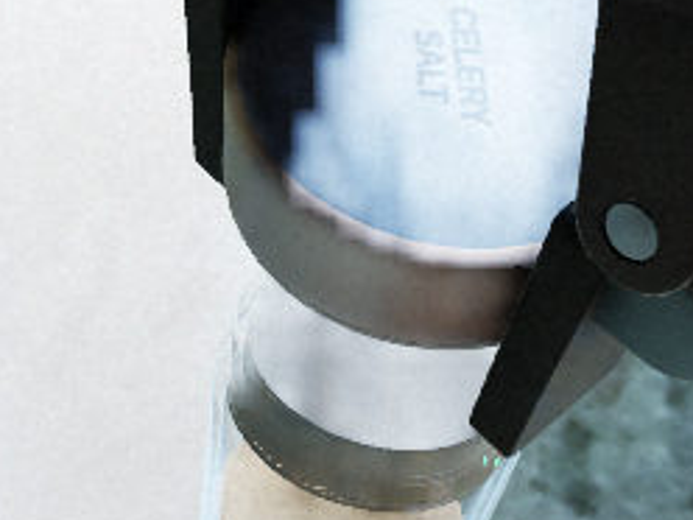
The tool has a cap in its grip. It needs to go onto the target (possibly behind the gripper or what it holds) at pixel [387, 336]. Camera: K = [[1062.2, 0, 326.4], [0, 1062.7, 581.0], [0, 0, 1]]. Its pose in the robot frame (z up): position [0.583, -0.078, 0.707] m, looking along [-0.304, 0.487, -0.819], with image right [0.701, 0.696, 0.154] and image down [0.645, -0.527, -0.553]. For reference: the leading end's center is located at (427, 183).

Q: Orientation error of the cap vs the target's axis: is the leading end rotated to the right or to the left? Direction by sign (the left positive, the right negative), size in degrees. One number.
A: -1

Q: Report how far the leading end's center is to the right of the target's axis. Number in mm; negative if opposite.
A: -0.1

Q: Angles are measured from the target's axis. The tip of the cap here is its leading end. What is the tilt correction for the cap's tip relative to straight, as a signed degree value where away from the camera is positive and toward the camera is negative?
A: -12°

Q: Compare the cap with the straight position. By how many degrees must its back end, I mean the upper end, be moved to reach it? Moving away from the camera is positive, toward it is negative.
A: +12°

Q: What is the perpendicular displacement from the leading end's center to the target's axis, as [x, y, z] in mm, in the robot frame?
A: [-0.1, 0.4, 0.0]

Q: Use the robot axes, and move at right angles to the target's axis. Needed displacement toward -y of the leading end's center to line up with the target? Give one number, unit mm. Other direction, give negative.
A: -0.4

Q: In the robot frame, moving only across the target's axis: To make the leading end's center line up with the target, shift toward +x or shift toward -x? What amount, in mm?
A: 0.1 mm -x

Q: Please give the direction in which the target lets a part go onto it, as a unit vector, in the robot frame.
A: [0.00, 0.00, -1.00]

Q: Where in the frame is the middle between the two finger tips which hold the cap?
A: (397, 280)

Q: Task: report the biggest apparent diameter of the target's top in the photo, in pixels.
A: 304

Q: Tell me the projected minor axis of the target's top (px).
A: 207

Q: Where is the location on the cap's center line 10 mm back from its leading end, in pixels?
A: (444, 114)

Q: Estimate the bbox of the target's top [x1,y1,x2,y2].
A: [235, 235, 533, 453]

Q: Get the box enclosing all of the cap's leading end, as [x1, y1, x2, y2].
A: [223, 36, 626, 352]

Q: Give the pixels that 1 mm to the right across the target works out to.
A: 7.6

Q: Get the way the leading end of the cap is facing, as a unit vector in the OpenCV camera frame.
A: [-0.09, 0.38, 0.92]

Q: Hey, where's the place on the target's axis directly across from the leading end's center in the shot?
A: (429, 182)

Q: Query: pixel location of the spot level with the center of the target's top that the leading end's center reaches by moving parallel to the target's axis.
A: (386, 338)

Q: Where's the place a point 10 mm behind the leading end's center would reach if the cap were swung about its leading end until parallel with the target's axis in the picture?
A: (449, 101)
